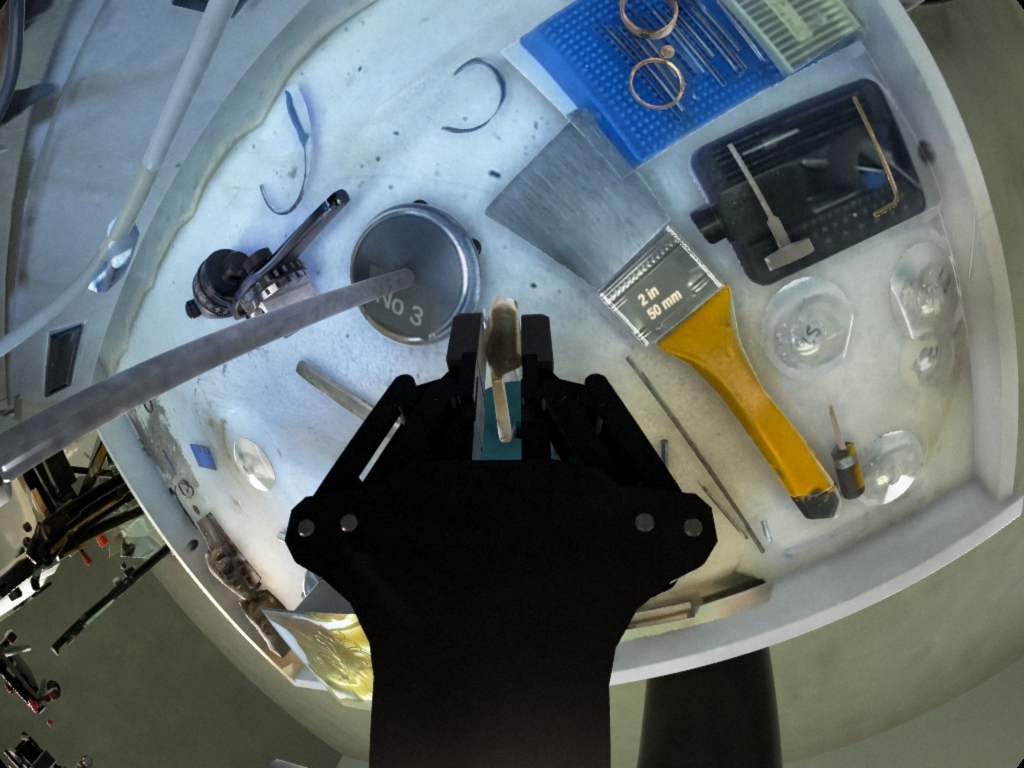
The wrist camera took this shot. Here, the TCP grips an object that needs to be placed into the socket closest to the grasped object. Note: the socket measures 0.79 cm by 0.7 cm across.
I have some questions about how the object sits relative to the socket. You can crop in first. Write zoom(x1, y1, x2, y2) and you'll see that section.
zoom(440, 380, 540, 480)
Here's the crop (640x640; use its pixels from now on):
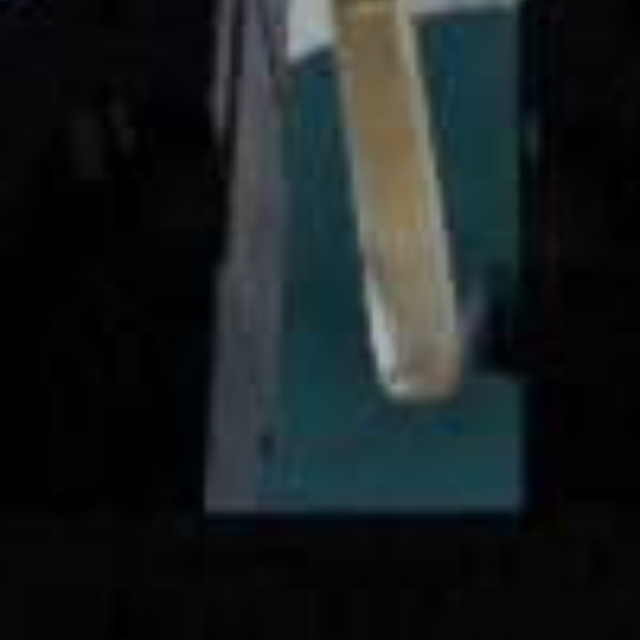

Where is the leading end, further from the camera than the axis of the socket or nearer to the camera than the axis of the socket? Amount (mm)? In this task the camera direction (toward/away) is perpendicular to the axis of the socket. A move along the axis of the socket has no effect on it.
3.6 mm nearer

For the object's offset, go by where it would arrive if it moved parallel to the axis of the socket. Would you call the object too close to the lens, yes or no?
Yes

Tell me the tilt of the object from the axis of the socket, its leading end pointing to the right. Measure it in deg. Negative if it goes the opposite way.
4

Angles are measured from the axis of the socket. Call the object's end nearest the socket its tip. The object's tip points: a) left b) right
b

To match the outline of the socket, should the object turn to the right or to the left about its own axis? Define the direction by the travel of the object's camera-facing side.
left

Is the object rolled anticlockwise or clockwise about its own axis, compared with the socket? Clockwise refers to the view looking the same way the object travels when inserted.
anticlockwise

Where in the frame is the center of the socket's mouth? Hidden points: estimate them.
[519, 322]

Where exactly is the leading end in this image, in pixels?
[421, 367]

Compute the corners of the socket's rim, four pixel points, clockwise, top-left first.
[483, 257], [591, 286], [556, 389], [445, 359]

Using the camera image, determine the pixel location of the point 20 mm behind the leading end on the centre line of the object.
[393, 163]

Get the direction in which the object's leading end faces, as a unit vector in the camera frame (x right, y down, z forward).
[0.07, 0.66, 0.75]

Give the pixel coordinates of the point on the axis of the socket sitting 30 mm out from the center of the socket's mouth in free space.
[531, 17]

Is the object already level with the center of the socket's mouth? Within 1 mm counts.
yes

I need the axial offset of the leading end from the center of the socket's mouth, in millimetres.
0.4

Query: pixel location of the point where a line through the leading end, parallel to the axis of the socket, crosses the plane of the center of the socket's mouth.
[421, 370]
